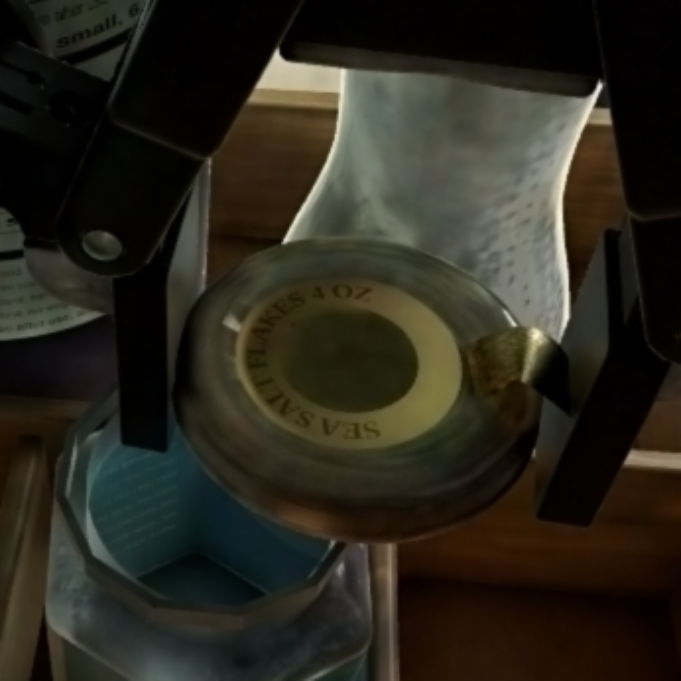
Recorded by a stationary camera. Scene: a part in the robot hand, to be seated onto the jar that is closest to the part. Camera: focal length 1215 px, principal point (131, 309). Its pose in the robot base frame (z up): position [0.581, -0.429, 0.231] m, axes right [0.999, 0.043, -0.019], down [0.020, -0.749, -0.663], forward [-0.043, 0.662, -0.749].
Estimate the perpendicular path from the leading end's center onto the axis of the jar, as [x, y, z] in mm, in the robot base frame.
[-19.3, -6.9, 0.0]

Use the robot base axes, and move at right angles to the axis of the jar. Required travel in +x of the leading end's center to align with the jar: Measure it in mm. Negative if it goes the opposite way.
-19.3

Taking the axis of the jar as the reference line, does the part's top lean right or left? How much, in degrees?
0°

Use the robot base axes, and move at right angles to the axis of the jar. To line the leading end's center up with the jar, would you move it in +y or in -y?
-y

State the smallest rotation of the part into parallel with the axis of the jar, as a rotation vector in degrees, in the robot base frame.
[1, 0, 0]

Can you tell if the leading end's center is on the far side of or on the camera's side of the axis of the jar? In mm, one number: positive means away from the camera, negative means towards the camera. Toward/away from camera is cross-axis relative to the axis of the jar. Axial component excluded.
9.4
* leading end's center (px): (351, 389)
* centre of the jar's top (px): (210, 475)
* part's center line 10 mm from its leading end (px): (360, 341)
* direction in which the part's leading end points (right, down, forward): [0.02, 0.68, 0.73]
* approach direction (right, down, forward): [0.02, 0.66, 0.75]
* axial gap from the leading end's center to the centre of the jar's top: 11.7 mm
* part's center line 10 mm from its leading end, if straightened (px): (360, 343)
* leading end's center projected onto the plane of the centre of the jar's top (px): (342, 439)
